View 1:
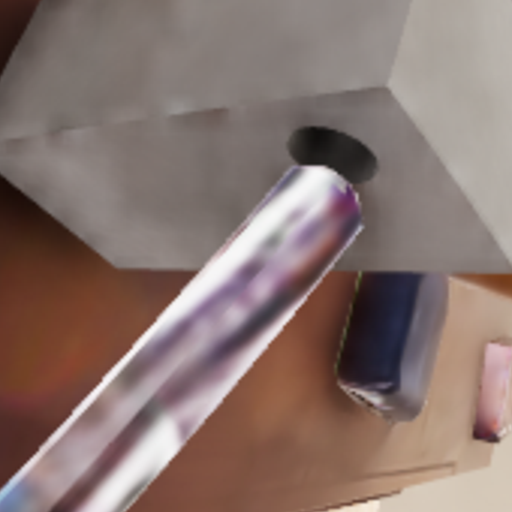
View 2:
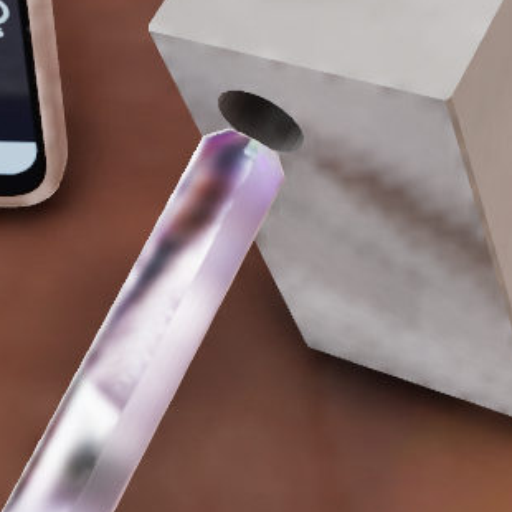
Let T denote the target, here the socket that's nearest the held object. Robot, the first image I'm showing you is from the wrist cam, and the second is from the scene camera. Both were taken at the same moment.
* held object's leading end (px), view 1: (335, 186)
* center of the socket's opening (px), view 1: (332, 156)
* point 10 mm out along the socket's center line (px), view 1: (312, 215)
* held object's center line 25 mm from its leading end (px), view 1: (223, 320)
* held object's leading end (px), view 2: (252, 141)
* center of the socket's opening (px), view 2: (260, 121)
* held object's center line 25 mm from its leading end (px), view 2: (169, 299)
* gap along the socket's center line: 4.3 mm
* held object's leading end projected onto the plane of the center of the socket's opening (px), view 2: (266, 118)
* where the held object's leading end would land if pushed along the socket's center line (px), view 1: (343, 161)
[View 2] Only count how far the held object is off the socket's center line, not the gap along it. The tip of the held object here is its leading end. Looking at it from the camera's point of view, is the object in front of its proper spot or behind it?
front
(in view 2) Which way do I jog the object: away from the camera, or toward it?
away
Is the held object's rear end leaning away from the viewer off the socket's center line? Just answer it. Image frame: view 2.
yes
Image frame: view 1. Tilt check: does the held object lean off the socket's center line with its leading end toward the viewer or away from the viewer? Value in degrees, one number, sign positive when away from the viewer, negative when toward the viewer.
-6
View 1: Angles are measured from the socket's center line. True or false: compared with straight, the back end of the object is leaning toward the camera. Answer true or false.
false
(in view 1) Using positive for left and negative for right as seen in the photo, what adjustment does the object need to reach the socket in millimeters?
+1.8 mm
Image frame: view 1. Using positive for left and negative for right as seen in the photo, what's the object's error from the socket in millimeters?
-1.8 mm
